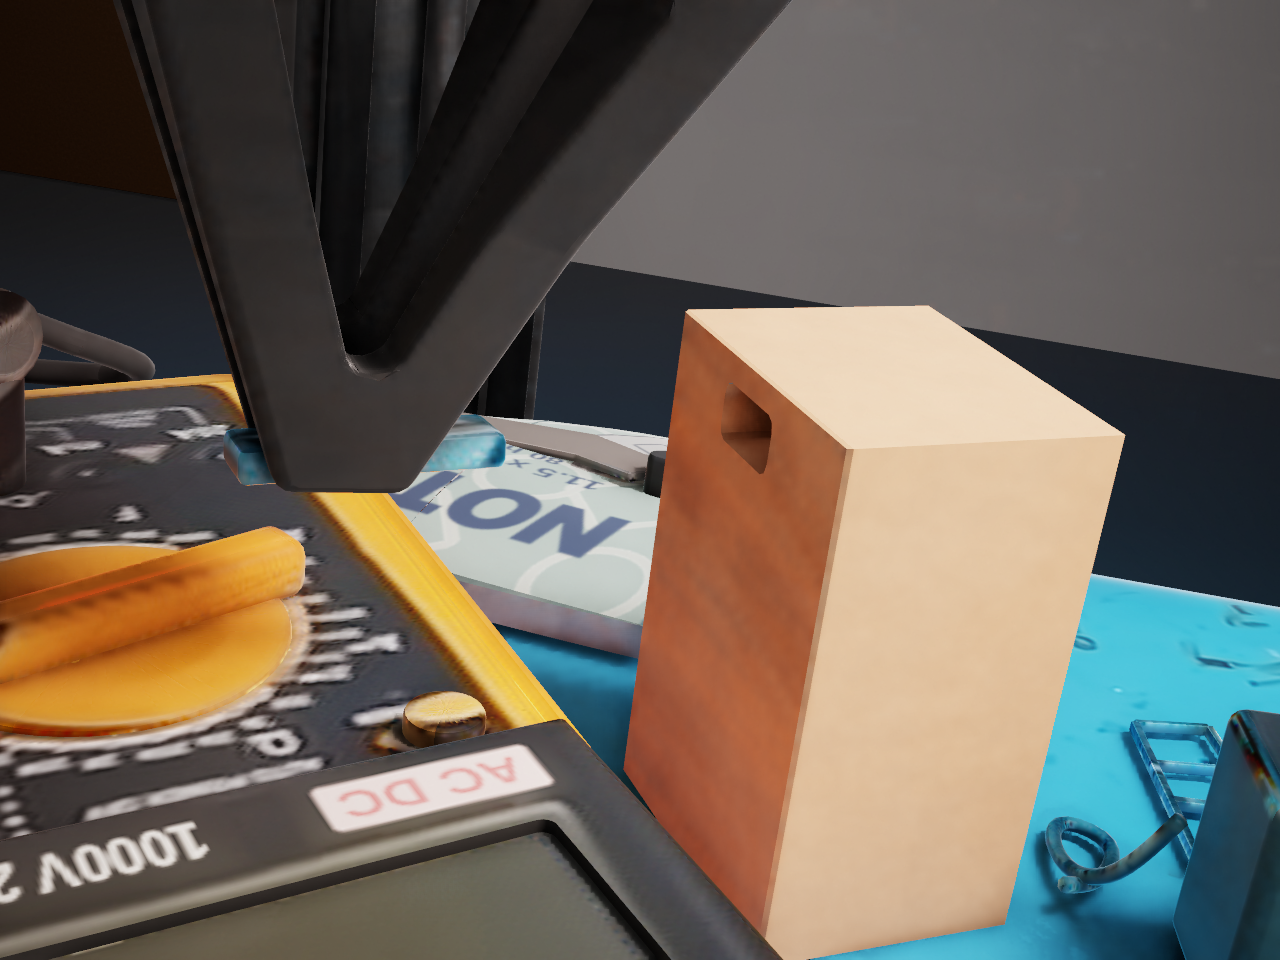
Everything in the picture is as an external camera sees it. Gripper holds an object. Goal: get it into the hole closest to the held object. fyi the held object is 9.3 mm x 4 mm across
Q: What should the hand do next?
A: Roll the object 6.9° clockwise, as seen from its tail end. Then slide it straight in.
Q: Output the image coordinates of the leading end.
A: (494, 439)
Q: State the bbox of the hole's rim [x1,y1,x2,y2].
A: [721, 383, 771, 473]
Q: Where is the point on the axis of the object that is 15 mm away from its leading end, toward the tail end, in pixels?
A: (362, 448)
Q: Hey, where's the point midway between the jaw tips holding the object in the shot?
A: (328, 468)
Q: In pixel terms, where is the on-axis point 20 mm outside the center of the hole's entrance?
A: (588, 435)
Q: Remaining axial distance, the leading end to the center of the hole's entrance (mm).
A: 31 mm
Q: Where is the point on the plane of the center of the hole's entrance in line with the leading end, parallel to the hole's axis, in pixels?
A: (747, 428)
